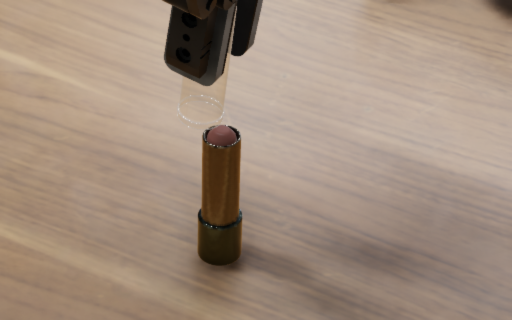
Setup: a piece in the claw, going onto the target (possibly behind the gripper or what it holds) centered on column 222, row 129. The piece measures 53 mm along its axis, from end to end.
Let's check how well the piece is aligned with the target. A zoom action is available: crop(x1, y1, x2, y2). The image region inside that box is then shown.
crop(160, 50, 260, 150)
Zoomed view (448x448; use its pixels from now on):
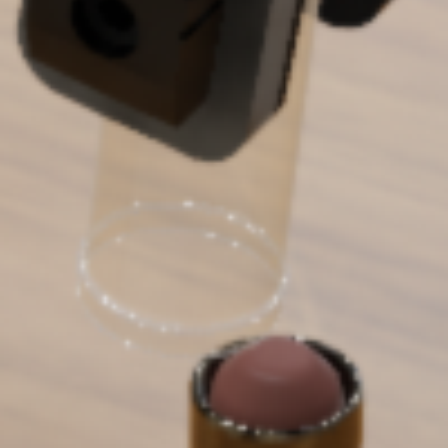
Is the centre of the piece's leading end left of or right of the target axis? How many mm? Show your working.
Lower end at (180, 294), target at (277, 355)
Gap along the axis ≈ 3.0 mm
Pushed straight on, it lands at (180, 322)
Its miss has a component of 98.3 px left
Scale that way ≈ 11.62 px/mm
Offset = 98.3 / 11.62 = 8.5 mm
So: Left, 8.5 mm
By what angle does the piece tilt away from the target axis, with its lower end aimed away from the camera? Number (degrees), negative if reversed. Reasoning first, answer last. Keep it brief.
If it were straight, the piece would be seen about 54° from end-on
It's seen about 52° from end-on
Its top leans 54 - 52 = 2° closer to the camera, so its lower end points farther from the camera
So: +2
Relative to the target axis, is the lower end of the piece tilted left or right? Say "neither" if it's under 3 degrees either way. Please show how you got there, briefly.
Lower end at (180, 294)
10 mm back along its center line: (191, 202)
If it were straight, that would be at (181, 198)
The difference has a component of 10.0 px right
At about 11.73 px/mm, that's 10.0 / 11.73 = 0.9 mm
Its top leans asin(0.9 / 10) = 5° that way, so its lower end points left
So: Left
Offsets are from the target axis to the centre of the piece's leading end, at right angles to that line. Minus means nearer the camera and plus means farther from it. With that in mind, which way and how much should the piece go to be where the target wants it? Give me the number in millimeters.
-4.5 mm
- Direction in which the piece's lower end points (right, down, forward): [-0.11, 0.77, 0.63]
